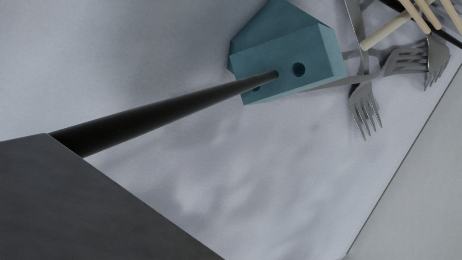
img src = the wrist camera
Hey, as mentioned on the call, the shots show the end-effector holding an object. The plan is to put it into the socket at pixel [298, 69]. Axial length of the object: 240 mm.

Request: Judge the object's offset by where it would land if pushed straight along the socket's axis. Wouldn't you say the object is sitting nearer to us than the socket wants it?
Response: No

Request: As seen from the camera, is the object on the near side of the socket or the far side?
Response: far

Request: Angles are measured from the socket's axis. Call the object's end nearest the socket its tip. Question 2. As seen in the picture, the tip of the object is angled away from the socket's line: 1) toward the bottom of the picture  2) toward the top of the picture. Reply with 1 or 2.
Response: 2

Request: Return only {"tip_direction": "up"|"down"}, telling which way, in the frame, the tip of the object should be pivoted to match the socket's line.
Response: {"tip_direction": "down"}

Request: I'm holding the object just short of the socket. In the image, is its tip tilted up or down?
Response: Up

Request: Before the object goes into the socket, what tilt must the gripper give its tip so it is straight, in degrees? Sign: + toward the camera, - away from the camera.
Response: +3°

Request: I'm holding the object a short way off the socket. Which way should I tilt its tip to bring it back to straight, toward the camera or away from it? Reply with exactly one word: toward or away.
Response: toward

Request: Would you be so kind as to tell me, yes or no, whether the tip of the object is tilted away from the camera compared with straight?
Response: Yes

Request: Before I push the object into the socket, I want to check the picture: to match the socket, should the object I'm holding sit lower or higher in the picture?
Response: higher

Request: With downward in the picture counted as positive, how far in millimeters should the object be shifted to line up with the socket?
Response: -2.8 mm

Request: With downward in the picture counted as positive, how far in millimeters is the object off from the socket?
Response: +2.8 mm
